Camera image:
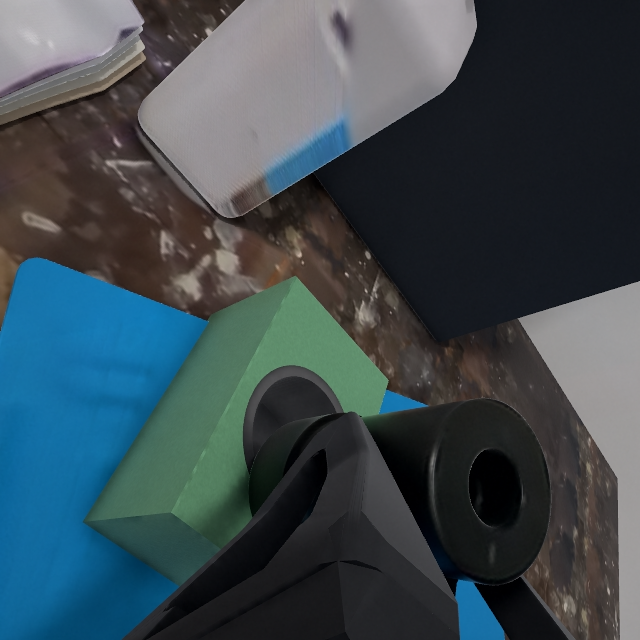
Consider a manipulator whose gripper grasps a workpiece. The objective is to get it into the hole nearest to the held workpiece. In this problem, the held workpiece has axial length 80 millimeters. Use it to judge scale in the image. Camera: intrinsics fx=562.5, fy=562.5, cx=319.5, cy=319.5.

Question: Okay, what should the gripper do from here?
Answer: Tilt the workpiece's tail end 3° toward the top of the picture and 15° away from the viewer, pivoting on its leading end. Move the workpiece 15.2 mm toward the top of the picture and 7.3 mm away from the viewer. Then slide it straight in.

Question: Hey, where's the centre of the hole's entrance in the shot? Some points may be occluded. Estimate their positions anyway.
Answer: (301, 440)

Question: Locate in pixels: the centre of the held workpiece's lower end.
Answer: (306, 486)

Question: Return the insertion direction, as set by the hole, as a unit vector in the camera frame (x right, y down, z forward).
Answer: [-0.73, 0.28, 0.62]

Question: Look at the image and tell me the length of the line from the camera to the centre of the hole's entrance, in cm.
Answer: 20.4 cm

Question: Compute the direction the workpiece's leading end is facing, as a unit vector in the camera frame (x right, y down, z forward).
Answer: [-0.54, 0.23, 0.81]

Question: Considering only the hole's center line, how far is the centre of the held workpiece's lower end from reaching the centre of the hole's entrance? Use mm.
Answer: 6.0 mm

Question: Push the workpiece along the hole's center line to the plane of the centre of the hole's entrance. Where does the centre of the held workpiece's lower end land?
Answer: (293, 487)
